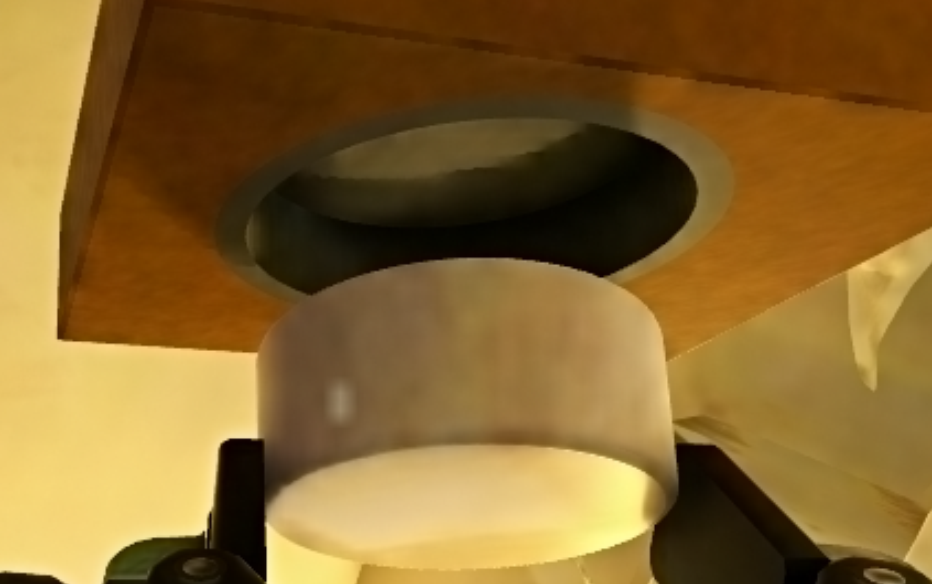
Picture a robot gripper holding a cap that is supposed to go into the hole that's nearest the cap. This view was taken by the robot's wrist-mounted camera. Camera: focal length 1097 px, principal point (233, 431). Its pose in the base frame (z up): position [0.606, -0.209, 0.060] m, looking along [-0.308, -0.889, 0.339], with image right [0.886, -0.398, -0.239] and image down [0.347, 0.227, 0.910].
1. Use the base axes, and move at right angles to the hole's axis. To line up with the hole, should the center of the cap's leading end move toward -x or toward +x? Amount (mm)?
+x, 2.8 mm
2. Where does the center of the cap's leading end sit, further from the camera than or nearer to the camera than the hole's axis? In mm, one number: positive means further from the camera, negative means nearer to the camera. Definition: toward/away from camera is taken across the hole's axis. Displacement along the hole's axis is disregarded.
+12.1
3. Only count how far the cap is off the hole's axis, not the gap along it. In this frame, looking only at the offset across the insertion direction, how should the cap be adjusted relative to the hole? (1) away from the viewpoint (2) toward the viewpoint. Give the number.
2
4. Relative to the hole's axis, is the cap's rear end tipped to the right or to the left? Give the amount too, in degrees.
0°
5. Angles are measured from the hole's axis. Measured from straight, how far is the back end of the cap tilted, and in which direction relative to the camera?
8°, toward the camera
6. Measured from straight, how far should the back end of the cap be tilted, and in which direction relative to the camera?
8°, away from the camera
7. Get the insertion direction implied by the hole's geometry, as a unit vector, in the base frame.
[-0.43, -0.44, -0.79]
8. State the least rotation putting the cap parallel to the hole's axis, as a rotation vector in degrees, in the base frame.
[8, -2, -3]
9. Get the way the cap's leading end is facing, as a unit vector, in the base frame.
[-0.42, -0.56, -0.71]
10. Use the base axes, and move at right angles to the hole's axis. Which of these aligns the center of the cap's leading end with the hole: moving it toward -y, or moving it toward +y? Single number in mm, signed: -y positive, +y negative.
-9.9
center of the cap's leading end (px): (452, 356)
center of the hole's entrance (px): (463, 232)
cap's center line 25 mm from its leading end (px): (460, 507)
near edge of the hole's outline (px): (458, 121)
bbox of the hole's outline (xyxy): [246, 117, 696, 310]
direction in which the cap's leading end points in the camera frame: [0.02, -0.92, 0.39]
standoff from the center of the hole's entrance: 15.5 mm
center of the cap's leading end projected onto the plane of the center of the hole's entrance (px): (446, 265)
